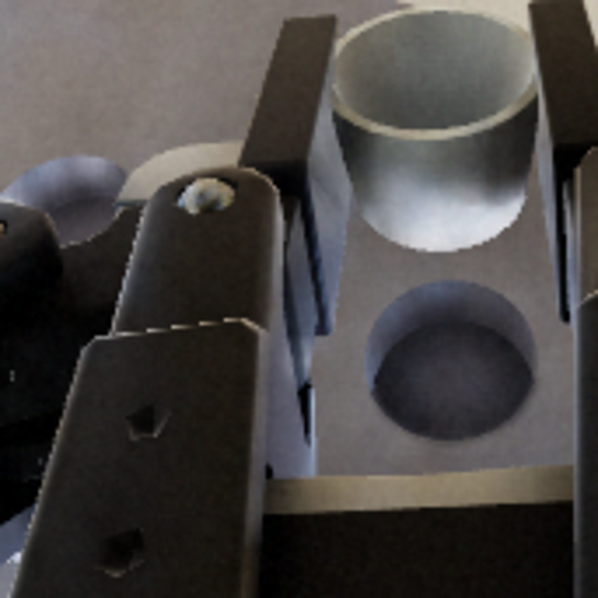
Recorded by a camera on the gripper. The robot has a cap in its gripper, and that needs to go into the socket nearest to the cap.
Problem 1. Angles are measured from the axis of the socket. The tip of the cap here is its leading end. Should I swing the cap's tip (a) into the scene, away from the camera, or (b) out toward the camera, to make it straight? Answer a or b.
a

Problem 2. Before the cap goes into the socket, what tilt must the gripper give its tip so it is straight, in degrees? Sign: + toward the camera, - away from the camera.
-10.7°

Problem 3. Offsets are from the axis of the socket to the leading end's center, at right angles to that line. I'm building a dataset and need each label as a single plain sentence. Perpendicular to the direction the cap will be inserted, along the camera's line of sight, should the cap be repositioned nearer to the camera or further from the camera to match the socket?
It should be repositioned nearer to the camera.
